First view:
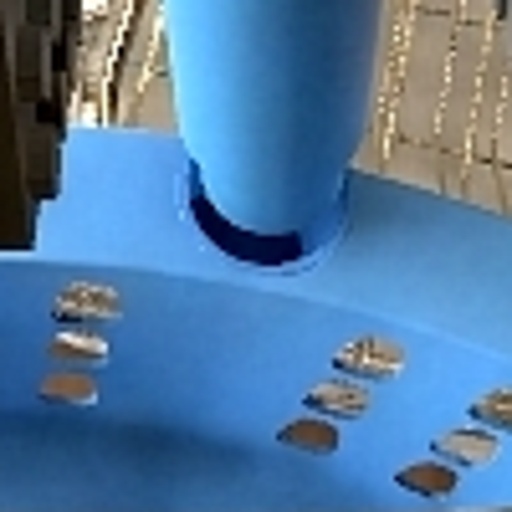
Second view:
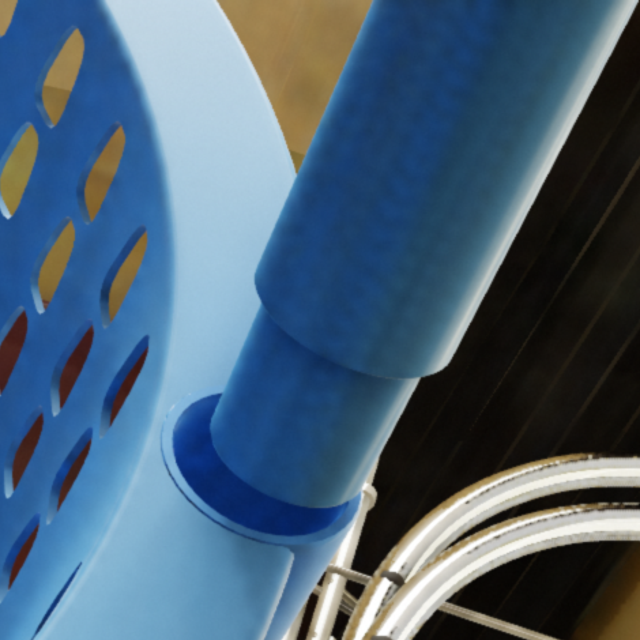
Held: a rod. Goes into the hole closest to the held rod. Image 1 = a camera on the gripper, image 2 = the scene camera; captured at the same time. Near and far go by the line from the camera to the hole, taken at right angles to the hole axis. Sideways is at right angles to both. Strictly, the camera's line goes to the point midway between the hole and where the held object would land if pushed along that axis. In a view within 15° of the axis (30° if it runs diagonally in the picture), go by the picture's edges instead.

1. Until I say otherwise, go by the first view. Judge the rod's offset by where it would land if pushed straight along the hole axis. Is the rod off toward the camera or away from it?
away

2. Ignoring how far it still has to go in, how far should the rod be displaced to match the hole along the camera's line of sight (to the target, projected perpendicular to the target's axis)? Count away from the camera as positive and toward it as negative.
-1.8 mm

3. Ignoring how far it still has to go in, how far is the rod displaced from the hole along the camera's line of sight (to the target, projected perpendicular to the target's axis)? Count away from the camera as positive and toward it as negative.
+1.8 mm

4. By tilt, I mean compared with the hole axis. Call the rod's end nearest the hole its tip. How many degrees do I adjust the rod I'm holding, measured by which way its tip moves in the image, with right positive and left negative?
-10°

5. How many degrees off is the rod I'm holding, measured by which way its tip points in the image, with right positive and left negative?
10°

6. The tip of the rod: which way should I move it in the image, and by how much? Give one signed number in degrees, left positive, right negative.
10°
